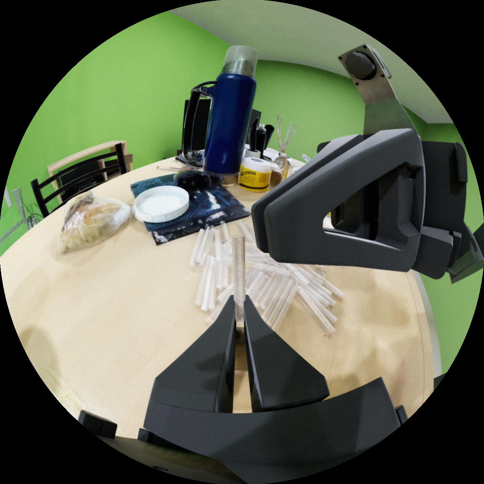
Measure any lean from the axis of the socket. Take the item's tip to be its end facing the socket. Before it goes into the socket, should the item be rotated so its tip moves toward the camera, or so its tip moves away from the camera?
It should be rotated so its tip moves away from the camera.
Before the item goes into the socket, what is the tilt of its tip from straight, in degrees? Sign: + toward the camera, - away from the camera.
+4°
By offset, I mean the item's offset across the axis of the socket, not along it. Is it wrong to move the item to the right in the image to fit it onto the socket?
Yes
